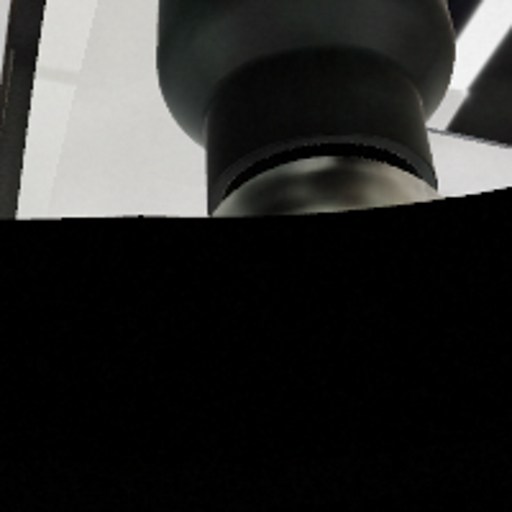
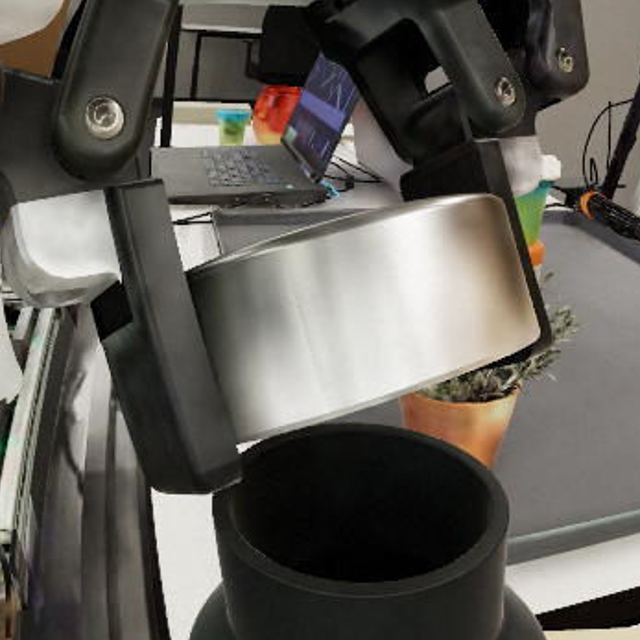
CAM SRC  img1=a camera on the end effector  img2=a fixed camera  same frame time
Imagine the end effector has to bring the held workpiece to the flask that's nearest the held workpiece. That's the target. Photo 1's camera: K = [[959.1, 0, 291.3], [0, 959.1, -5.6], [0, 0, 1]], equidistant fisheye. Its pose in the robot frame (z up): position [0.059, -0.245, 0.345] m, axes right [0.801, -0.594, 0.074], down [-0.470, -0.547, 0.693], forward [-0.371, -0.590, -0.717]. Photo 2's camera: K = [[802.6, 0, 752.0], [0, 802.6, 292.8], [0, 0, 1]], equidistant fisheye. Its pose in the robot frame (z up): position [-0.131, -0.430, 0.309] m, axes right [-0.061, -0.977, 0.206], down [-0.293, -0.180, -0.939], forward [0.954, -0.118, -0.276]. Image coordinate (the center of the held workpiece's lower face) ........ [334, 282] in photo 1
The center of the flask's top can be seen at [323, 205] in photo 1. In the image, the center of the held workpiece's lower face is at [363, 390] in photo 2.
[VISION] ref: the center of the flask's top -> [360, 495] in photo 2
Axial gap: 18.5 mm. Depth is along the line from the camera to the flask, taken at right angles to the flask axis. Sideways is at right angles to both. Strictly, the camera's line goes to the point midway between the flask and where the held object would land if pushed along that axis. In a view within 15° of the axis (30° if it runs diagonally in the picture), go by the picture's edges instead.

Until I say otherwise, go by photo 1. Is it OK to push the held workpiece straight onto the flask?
Not yet. Swing the held workpiece's tail end 3° right and 29° to the far side, pivoting on its leading end. Then slide it straight on.
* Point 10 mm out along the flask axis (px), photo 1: [328, 246]
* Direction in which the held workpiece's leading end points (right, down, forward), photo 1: [0.03, -0.27, 0.96]
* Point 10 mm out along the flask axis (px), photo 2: [359, 440]
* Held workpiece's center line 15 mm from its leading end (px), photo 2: [334, 292]
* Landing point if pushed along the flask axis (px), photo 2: [363, 495]
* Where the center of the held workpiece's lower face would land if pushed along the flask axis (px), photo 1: [325, 206]
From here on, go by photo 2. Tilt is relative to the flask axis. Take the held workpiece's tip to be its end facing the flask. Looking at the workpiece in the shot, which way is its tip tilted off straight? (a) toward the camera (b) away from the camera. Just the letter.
a
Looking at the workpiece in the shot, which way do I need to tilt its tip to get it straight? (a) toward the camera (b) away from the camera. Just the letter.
b
